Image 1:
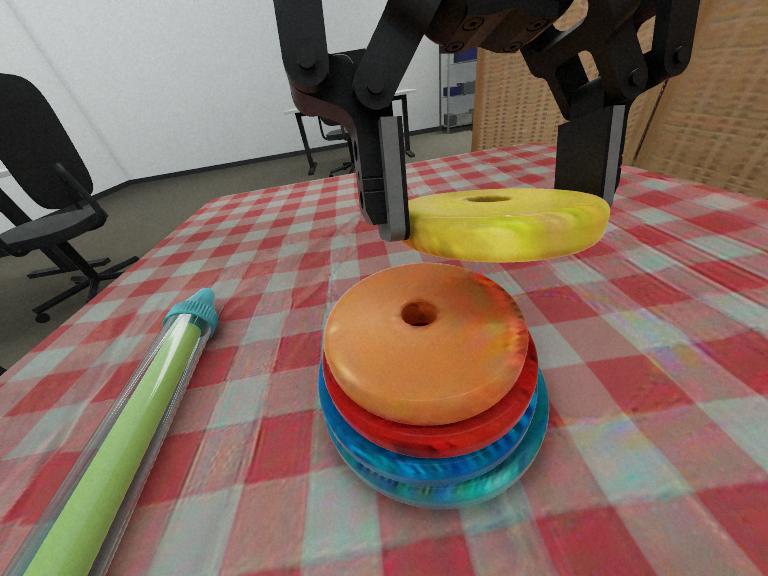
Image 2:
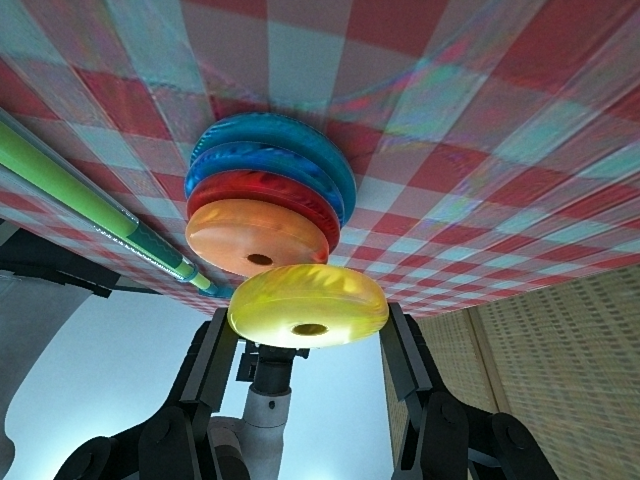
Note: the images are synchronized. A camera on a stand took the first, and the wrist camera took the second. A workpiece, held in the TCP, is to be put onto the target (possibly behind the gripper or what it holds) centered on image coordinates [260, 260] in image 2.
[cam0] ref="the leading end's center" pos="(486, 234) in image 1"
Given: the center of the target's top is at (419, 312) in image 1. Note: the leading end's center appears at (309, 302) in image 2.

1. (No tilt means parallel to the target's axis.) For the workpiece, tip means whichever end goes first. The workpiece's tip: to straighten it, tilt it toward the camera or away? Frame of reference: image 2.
Toward, by 12°.

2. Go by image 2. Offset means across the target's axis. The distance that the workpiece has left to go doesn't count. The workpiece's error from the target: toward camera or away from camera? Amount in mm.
Toward camera, 15.1 mm.

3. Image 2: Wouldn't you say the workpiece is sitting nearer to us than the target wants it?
Yes

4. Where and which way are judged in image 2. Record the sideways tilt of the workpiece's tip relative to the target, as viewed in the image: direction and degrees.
Left, 4°

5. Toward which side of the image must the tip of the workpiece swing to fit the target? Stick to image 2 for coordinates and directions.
Right

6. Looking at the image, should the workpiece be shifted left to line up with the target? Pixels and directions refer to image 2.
Yes

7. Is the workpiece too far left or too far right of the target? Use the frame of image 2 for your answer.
right
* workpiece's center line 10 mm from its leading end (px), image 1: (488, 209)
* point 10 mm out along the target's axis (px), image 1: (418, 295)
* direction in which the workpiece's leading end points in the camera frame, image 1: [0.08, 0.90, 0.42]
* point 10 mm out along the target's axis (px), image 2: (256, 275)
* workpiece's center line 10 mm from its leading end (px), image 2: (309, 321)
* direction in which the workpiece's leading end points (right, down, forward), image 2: [-0.04, -0.74, 0.67]
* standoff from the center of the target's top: 25.5 mm
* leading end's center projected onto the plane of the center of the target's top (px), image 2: (314, 259)
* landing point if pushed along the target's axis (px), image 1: (481, 282)

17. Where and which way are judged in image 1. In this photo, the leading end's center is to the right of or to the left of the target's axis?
right

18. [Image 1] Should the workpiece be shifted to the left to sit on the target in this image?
Yes
